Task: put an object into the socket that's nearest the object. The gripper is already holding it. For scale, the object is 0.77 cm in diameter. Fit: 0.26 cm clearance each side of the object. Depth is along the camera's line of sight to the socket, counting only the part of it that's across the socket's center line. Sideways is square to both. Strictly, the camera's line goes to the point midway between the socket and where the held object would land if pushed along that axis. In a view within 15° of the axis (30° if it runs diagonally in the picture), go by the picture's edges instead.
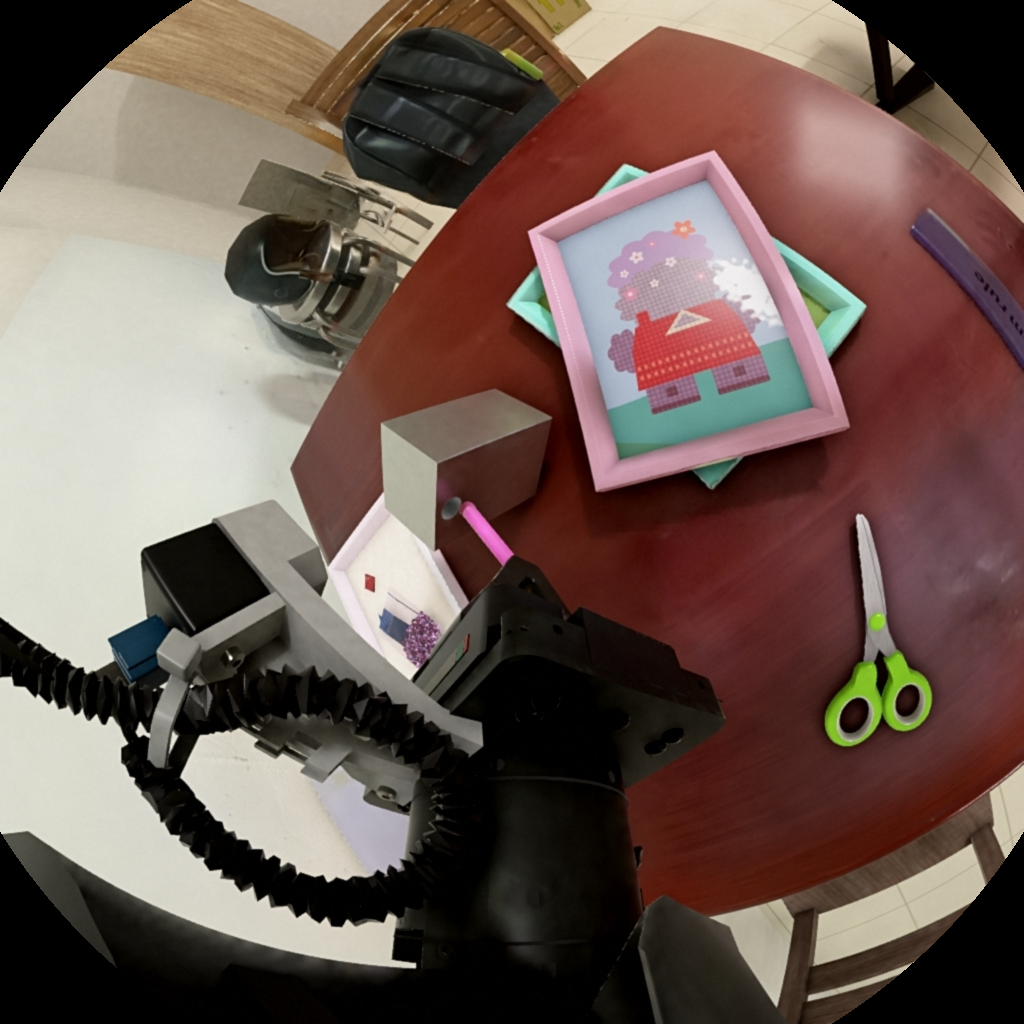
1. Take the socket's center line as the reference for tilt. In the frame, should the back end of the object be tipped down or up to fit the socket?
up
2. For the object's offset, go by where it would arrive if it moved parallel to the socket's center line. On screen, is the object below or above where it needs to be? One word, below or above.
above
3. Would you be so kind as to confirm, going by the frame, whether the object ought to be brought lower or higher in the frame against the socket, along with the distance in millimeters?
Lower, 5 mm
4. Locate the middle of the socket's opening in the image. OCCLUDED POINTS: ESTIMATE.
(451, 508)
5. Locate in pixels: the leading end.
(464, 506)
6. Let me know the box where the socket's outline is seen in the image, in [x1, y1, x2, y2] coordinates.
[441, 497, 461, 519]
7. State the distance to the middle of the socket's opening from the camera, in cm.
21.3 cm
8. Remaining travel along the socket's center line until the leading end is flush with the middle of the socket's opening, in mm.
7 mm
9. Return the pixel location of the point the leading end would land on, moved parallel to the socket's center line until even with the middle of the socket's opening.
(456, 499)
